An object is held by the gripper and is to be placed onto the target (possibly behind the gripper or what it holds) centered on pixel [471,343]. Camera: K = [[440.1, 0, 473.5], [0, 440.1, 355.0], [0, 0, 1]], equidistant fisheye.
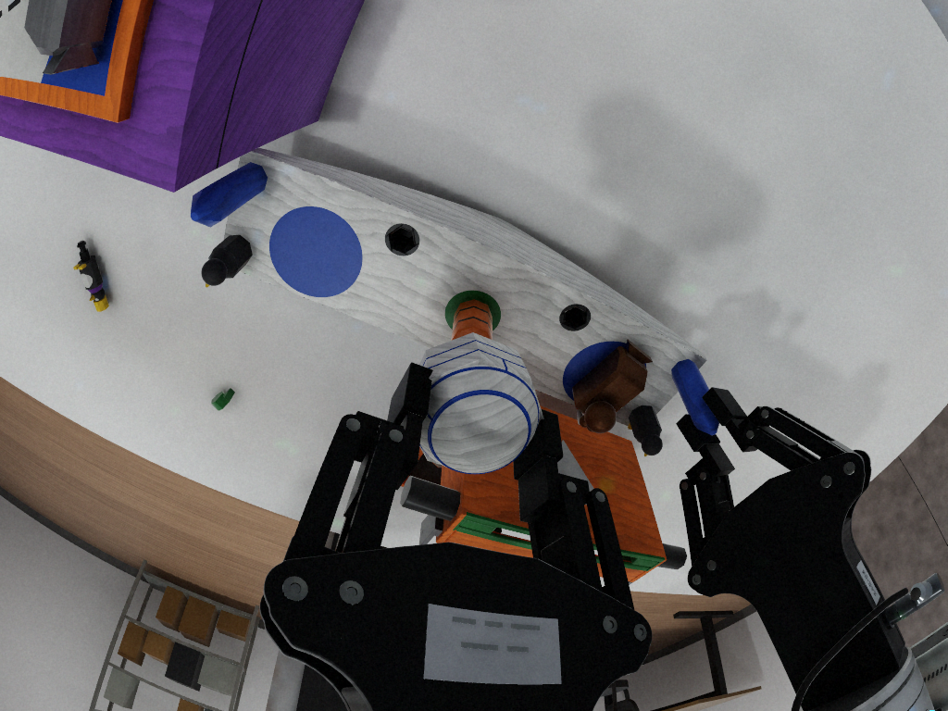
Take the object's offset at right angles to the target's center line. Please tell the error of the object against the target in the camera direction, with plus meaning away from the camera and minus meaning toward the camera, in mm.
-3 mm
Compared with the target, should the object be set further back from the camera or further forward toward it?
Further back
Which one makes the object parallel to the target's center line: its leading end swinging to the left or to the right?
right
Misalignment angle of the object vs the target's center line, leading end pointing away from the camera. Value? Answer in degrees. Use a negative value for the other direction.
+12
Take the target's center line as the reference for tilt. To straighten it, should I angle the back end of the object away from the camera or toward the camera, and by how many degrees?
Away from the camera, 12 degrees
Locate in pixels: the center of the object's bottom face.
(469, 389)
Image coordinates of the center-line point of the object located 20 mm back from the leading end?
(477, 423)
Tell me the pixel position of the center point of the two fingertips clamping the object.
(475, 407)
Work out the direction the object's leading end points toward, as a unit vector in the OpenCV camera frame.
[-0.12, -0.44, 0.89]
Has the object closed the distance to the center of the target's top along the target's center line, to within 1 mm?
no
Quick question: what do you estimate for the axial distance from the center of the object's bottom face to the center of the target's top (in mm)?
30
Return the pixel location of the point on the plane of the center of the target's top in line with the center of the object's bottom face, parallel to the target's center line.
(472, 337)
